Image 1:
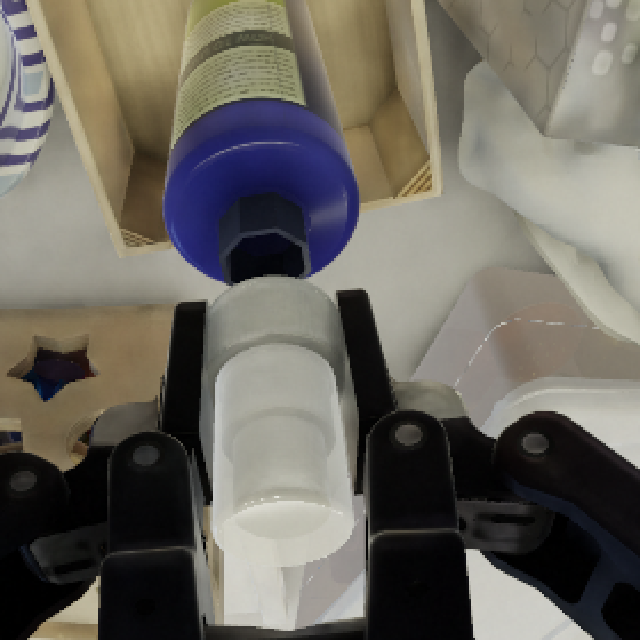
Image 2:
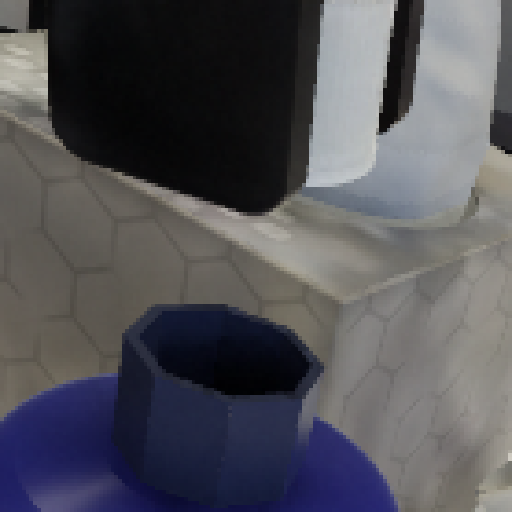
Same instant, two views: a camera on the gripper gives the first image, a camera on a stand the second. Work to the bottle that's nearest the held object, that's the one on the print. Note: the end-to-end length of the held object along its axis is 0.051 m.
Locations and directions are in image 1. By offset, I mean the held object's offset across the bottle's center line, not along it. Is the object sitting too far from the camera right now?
No

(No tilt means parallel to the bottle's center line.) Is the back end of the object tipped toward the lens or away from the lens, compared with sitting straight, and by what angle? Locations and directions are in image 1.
Toward the lens, 4°
